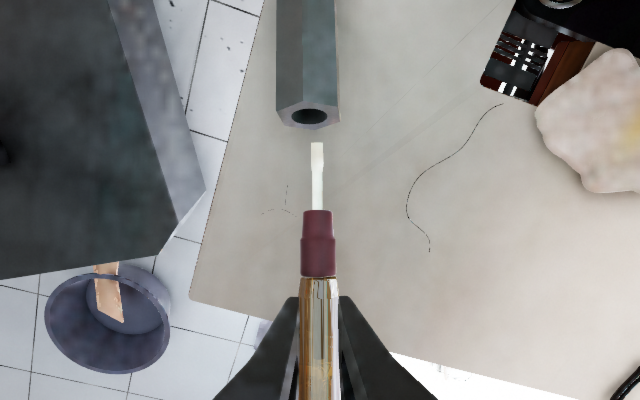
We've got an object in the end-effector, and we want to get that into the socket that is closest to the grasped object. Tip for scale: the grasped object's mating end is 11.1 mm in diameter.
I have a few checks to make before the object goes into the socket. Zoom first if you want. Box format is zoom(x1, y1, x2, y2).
zoom(220, 60, 430, 270)
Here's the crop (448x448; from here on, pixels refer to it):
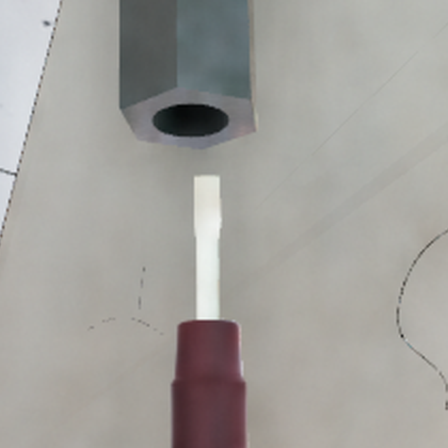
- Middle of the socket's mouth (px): (190, 121)
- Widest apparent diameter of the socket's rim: 78 px
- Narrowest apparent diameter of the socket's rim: 34 px
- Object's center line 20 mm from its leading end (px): (208, 308)
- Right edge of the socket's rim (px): (229, 120)
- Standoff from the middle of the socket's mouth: 10.5 mm
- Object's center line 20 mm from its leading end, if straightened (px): (209, 306)
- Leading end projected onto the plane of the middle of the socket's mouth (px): (205, 112)
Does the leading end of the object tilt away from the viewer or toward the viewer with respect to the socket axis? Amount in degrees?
4.6° toward
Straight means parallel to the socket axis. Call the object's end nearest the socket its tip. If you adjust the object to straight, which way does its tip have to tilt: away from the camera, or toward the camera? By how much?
Away from the camera, 4.6 degrees
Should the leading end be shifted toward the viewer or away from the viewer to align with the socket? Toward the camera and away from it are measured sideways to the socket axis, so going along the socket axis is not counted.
Away
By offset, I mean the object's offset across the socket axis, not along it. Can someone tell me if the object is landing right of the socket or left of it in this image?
It's landing right of it.
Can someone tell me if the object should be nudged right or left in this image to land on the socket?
It should be nudged left.
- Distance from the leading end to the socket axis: 3.9 mm
